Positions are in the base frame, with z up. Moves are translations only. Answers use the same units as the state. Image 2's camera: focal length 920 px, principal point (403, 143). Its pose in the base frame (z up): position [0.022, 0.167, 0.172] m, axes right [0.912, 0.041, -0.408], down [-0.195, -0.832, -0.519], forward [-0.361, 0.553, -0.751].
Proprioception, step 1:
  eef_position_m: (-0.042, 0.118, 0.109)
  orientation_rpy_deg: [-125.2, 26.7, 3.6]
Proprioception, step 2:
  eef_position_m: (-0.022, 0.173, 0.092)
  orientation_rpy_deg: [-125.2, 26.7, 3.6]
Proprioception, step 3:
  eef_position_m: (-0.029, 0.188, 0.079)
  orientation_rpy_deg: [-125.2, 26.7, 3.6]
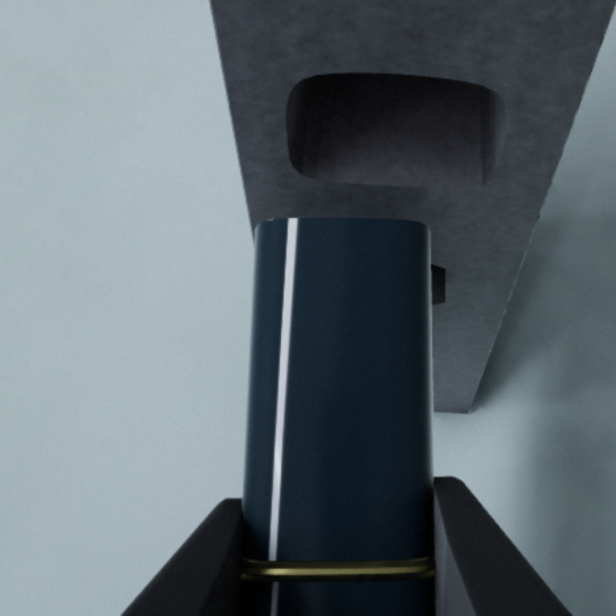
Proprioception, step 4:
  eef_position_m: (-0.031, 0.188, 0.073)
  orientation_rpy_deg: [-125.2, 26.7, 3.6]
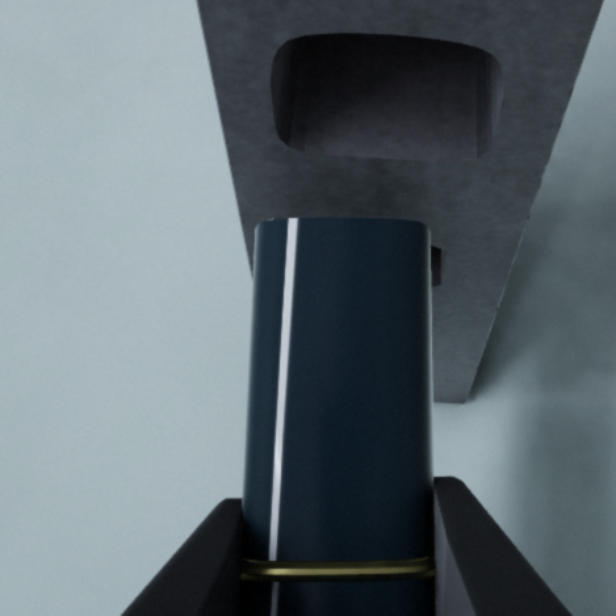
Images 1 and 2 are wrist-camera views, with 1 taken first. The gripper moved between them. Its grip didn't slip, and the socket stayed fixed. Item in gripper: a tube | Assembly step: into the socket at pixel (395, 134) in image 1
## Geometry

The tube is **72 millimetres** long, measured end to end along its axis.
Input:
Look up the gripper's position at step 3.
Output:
(-0.029, 0.188, 0.079)

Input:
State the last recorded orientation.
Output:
[-125.2, 26.7, 3.6]
